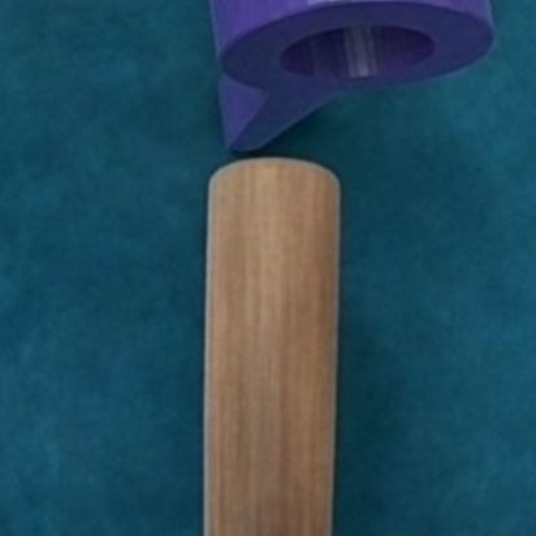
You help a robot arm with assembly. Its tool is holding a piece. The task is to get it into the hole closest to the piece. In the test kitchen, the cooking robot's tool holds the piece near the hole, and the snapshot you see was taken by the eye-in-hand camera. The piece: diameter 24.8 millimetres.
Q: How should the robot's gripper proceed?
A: Swing the piece's back end 8° right and 7° away from the camera, pivoting on its leading end. Move the piece 18.9 mm right. Then slide it straight in.
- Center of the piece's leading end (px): [274, 173]
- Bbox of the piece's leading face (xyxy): [212, 154, 337, 190]
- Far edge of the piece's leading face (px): [280, 190]
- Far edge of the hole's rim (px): [356, 76]
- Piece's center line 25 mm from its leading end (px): [272, 297]
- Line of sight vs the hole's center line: 70°
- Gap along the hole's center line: 23.5 mm
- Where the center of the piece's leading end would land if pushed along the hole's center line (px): [259, 65]
